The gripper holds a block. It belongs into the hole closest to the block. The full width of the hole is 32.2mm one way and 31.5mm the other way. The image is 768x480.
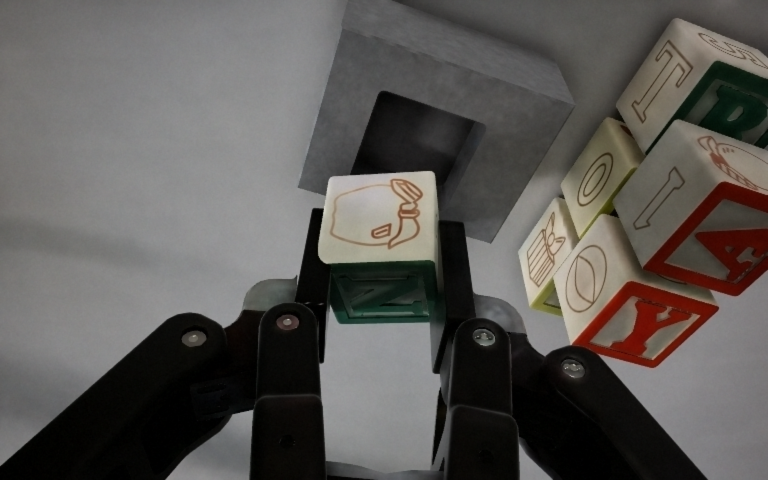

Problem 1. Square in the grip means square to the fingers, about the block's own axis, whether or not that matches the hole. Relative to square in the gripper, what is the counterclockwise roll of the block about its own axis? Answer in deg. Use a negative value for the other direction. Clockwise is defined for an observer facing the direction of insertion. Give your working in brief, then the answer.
Across its leading end, its midline runs from [338, 209] to [438, 204]
Square in the fingers, that would run from [337, 202] to [437, 212]
So it's rolled about 13° counterclockwise
Answer: 13
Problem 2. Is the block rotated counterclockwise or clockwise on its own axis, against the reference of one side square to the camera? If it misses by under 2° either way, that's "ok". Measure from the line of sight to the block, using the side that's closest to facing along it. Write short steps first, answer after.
Across its leading end, its midline runs from [338, 209] to [438, 204]
Square to the camera, that would run from [337, 204] to [437, 210]
So it's rolled about 10° counterclockwise
Answer: Counterclockwise
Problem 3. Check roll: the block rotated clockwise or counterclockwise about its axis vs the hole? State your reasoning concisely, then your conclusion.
Across its leading end, its midline runs from [338, 209] to [438, 204]
Matched to the hole, that would run from [339, 195] to [434, 218]
So it's rolled about 26° counterclockwise
Answer: Counterclockwise
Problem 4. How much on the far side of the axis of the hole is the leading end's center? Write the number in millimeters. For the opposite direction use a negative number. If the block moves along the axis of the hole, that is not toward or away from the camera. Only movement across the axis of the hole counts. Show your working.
Leading end at [387, 207], hole at [414, 155]
Gap along the axis ≈ 7.5 mm
Pushed straight in, it lands at [388, 192]
Its miss has a component of 37.9 px farther from the camera
Scale that way ≈ 2.83 px/mm
Offset = 37.9 / 2.83 = 13.4 mm
Answer: 13.4
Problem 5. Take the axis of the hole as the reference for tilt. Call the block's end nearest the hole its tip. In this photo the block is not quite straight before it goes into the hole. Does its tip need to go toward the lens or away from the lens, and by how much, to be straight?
Away from the lens, 12°
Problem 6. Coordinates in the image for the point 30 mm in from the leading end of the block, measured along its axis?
[382, 294]
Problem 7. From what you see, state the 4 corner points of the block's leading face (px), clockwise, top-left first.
[328, 174], [434, 168], [440, 236], [348, 240]
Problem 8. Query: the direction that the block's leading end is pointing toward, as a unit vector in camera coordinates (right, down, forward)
[0.05, -0.80, 0.60]
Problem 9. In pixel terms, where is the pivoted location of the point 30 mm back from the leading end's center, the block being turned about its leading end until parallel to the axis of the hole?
[383, 279]
